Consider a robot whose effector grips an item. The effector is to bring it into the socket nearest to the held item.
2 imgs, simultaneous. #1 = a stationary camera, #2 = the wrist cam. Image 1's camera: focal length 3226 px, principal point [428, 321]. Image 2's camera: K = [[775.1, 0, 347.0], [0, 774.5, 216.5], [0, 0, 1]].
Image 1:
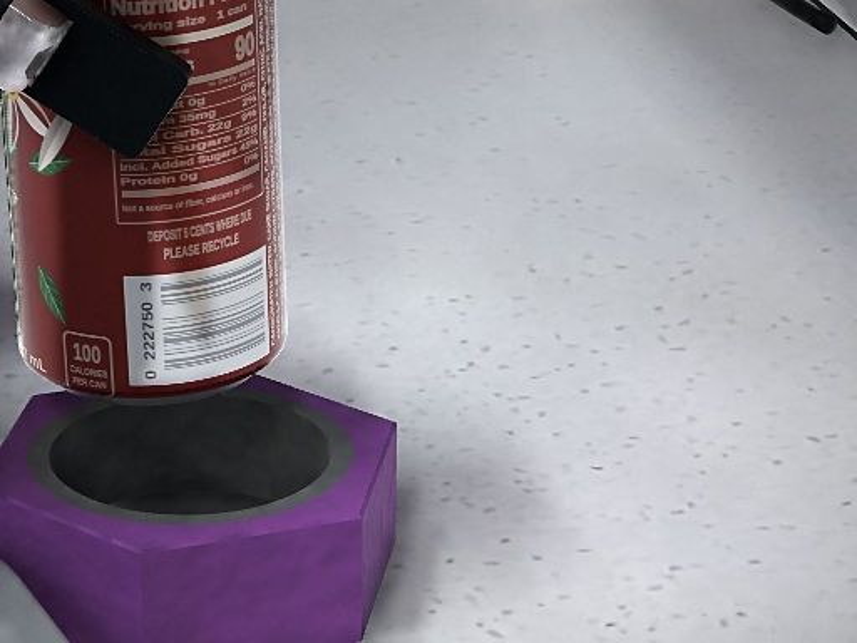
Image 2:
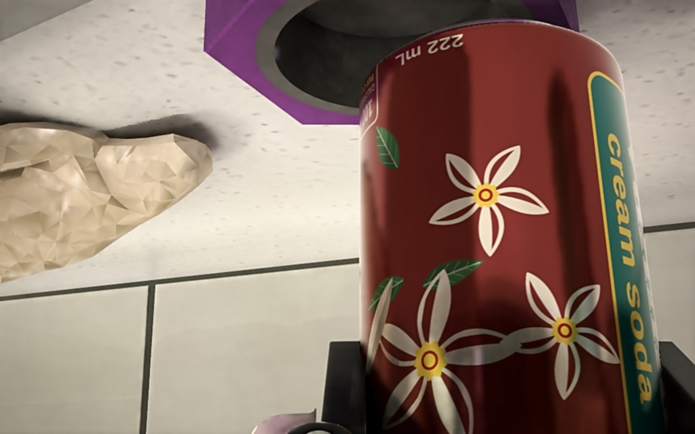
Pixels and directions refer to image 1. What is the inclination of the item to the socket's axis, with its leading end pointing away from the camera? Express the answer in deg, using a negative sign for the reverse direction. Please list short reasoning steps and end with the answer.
Leading end at [154, 361]
50 mm back along its center line: [142, 142]
If it were straight, that would be at [150, 140]
The difference has a component of 1.4 px toward the camera
At about 1.63 px/mm, that's 1.4 / 1.63 = 0.9 mm
Its tail end leans asin(0.9 / 50) = 1° that way, so its leading end points away from the camera
Answer: 1
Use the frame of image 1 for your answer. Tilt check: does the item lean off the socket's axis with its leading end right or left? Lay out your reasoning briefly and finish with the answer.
Leading end at [154, 361]
50 mm back along its center line: [142, 142]
If it were straight, that would be at [150, 140]
The difference has a component of 7.8 px left
At about 4.83 px/mm, that's 7.8 / 4.83 = 1.6 mm
Its tail end leans asin(1.6 / 50) = 2° that way, so its leading end points right
Answer: Right
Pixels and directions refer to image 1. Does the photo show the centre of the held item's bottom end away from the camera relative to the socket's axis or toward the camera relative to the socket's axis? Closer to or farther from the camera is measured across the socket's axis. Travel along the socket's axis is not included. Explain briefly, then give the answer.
Image 1: leading end at [154, 361], socket at [190, 452]
Image 2: leading end at [485, 76], socket at [395, 55]
Let g be the gap along the axis, d the offset away from image 1's camera, and s the offset to the right in image 1
s ≈ -7.2 mm
In image 1 it looks 19.7 mm out along the axis: 0.9 g + 0.43 d = 19.7
In image 2 it looks 20.1 mm across the axis (right is positive): 1.0 d + 0.09 s = 20.1
Solving: g = 12.0 mm, d = 20.7 mm
Answer: Away
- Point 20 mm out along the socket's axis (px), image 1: [189, 365]
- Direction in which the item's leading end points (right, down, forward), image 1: [0.02, 0.91, 0.41]
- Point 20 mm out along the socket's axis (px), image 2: [398, 130]
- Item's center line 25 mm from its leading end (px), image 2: [492, 178]
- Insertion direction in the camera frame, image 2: [-0.02, -0.95, 0.32]
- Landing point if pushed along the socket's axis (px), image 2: [482, 30]
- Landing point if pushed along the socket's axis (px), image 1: [155, 411]
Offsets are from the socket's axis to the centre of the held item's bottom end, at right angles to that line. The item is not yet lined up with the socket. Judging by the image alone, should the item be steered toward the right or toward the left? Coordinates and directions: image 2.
Toward the left
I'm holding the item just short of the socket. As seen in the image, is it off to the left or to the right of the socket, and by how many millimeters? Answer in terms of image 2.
To the right, 20.6 mm
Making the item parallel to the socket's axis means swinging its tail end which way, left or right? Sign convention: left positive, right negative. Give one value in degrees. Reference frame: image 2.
-1
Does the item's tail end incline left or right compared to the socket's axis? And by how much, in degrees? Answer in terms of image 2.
1° left
